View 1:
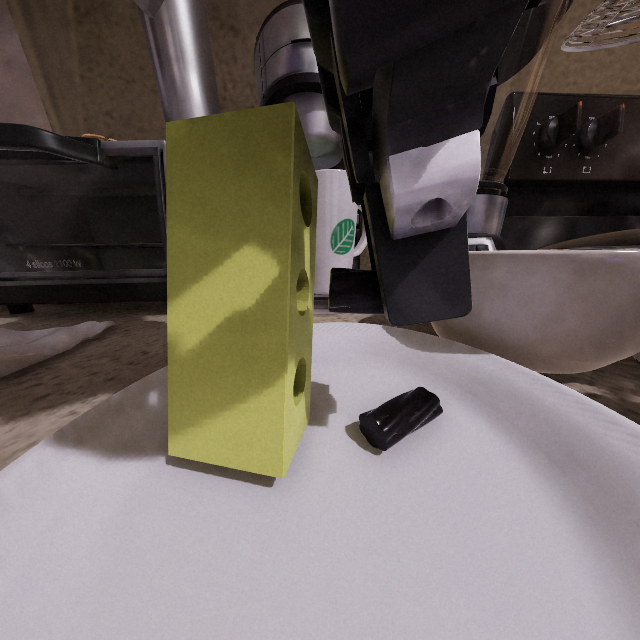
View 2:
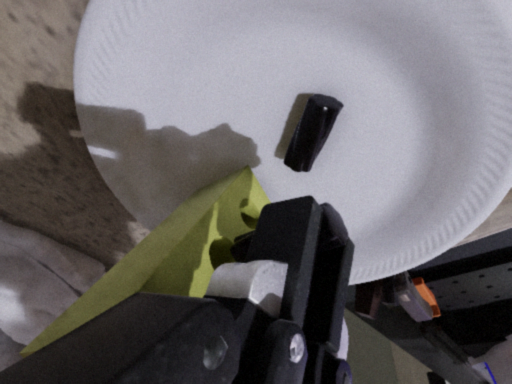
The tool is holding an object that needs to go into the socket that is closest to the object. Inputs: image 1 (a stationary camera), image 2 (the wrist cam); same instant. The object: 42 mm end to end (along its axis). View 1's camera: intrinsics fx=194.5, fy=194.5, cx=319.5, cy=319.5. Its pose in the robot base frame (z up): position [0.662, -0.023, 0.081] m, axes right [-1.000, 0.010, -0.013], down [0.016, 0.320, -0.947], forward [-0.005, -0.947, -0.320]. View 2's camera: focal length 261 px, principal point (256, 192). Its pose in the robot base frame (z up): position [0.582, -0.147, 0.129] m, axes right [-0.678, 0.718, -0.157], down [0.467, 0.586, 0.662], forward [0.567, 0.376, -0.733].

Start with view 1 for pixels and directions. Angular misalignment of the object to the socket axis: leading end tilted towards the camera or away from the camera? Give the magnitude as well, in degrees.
Towards, 3°
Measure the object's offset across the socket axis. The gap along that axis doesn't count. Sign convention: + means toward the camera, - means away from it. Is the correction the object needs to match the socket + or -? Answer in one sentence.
The correction is -.
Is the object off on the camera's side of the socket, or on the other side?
the camera's side
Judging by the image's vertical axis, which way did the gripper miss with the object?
Up
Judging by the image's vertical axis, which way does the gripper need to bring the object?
Down
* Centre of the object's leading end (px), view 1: (327, 290)
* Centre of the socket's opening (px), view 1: (303, 293)
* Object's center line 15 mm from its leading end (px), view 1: (368, 291)
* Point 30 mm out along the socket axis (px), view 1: (383, 294)
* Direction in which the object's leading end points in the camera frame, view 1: [-0.99, -0.07, 0.13]
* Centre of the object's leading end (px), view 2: (242, 254)
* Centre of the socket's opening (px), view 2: (224, 255)
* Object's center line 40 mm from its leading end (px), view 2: (332, 221)
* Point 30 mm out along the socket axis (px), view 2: (284, 237)
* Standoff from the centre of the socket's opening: 9.7 mm
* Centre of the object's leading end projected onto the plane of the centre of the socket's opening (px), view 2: (225, 259)
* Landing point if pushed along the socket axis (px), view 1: (302, 289)
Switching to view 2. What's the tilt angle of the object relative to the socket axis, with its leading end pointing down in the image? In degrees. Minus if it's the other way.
3
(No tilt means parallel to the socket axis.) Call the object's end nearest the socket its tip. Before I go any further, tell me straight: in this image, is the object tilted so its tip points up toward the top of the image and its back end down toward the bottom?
No
